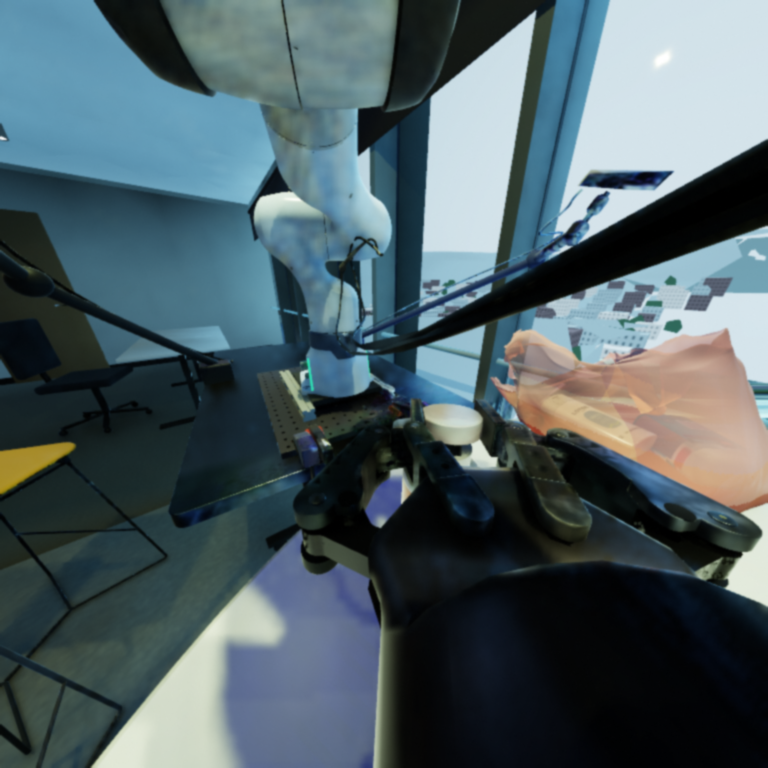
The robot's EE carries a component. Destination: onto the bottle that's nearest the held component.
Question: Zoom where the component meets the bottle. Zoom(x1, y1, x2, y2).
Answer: zoom(390, 400, 500, 510)
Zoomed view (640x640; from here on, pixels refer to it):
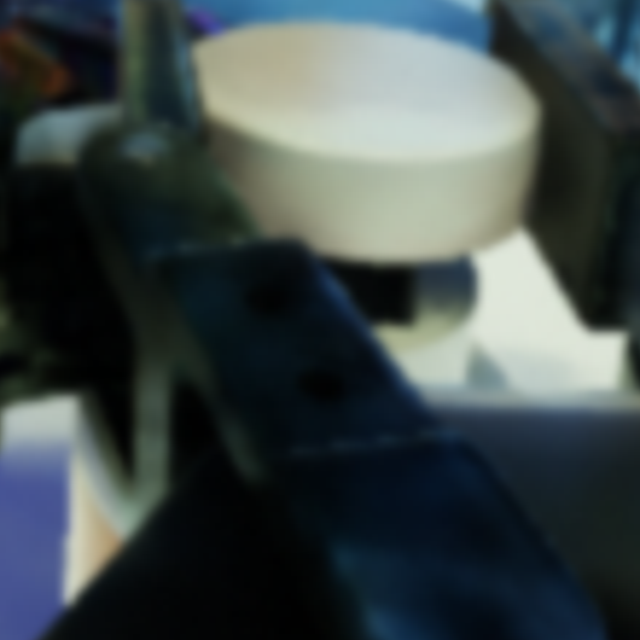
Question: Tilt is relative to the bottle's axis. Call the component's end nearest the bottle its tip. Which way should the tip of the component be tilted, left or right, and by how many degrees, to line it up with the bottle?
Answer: Left, 2.9 degrees
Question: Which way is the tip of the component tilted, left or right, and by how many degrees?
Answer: Right, 2.9 degrees
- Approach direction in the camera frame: [-0.01, 0.92, 0.38]
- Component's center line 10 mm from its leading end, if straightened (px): (355, 102)
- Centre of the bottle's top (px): (323, 254)
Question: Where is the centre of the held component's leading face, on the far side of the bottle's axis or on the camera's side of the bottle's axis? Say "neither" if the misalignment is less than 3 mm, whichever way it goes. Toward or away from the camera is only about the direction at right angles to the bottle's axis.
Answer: neither
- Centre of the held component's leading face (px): (344, 178)
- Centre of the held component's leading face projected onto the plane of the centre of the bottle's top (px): (333, 257)
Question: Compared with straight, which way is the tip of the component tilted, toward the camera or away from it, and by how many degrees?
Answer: Toward the camera, 7.3°
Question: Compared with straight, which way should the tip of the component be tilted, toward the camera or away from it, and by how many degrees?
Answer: Away from the camera, 7.3°
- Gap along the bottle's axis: 11.0 mm
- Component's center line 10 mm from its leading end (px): (351, 96)
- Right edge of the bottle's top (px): (480, 285)
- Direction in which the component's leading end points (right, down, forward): [0.00, 0.97, 0.25]
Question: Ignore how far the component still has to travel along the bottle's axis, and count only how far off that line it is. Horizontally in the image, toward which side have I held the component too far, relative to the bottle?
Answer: The right.
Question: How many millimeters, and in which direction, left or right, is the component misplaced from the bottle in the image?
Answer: 1.1 mm, right
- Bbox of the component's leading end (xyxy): [169, 109, 531, 266]
